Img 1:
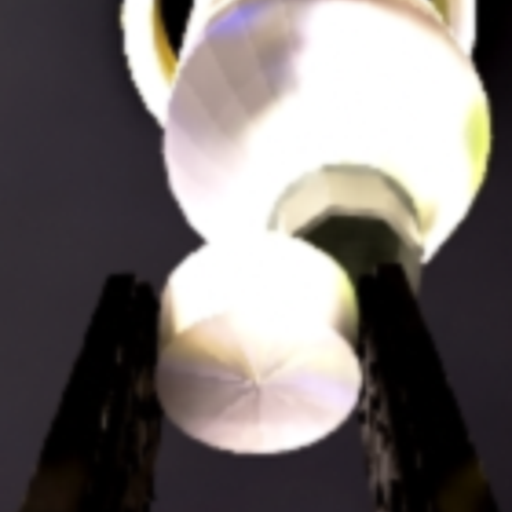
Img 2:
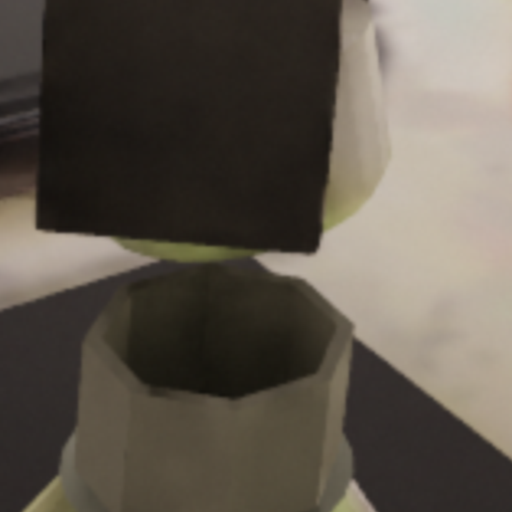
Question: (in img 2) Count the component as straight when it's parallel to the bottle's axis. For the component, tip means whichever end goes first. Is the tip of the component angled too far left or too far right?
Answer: Too far right
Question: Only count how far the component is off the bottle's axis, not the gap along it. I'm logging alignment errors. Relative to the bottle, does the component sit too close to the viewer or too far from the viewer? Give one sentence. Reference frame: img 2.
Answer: It sits too far from the viewer.
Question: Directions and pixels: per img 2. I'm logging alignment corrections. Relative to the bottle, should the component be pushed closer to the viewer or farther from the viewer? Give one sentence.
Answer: It should be pushed closer to the viewer.
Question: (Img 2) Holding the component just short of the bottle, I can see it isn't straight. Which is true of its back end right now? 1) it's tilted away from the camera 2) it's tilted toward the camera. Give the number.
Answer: 1
